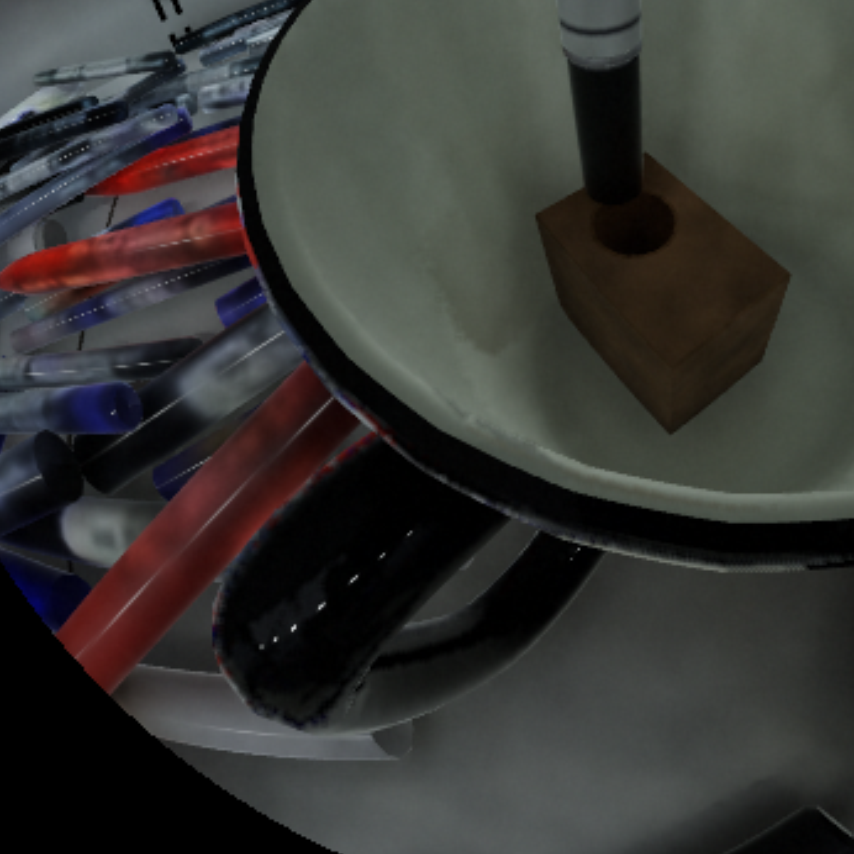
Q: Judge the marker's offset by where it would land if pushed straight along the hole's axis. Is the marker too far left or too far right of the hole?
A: left
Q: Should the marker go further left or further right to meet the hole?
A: right
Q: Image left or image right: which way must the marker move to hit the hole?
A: Image right
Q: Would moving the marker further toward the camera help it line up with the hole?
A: Yes
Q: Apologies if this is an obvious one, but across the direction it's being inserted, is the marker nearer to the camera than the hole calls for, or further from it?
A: further
